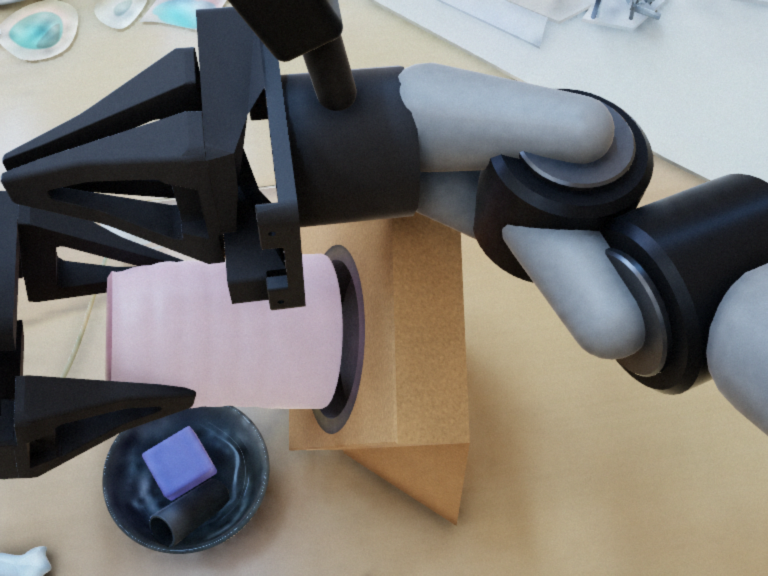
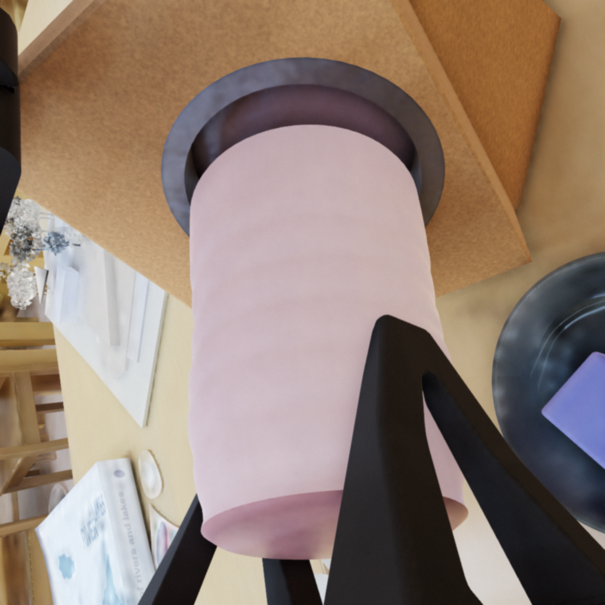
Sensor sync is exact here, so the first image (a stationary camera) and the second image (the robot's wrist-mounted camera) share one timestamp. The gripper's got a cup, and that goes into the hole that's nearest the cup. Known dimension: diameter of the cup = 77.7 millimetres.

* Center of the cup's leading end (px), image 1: (321, 330)
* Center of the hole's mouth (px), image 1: (331, 338)
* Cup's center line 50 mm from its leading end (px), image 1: (221, 330)
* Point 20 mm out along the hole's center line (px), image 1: (292, 337)
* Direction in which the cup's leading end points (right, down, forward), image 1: [0.94, 0.02, 0.33]
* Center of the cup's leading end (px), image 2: (304, 219)
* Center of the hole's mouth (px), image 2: (302, 194)
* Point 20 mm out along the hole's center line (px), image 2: (302, 236)
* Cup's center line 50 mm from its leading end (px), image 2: (313, 342)
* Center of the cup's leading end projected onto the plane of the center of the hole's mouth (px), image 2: (304, 215)
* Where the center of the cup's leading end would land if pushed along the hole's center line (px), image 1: (326, 331)
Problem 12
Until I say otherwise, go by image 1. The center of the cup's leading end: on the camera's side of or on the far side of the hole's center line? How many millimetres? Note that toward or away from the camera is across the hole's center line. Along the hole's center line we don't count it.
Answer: Far side, 9 mm
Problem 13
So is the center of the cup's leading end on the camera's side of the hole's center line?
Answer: No
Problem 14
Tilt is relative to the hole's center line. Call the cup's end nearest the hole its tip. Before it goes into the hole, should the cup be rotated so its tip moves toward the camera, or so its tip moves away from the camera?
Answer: It should be rotated so its tip moves away from the camera.
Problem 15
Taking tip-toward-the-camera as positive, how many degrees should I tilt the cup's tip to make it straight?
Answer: -3 degrees
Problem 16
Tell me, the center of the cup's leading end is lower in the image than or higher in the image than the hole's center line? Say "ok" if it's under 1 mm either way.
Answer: Higher
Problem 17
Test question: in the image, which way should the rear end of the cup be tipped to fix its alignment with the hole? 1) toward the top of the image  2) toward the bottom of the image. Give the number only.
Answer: 1
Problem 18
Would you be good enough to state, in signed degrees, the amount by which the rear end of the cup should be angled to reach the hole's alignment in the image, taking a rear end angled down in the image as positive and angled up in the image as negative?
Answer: -2°
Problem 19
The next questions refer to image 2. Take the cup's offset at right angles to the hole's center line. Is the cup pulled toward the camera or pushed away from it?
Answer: pushed
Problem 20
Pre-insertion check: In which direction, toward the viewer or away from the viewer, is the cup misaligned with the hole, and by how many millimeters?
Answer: Away from the viewer, 9 mm
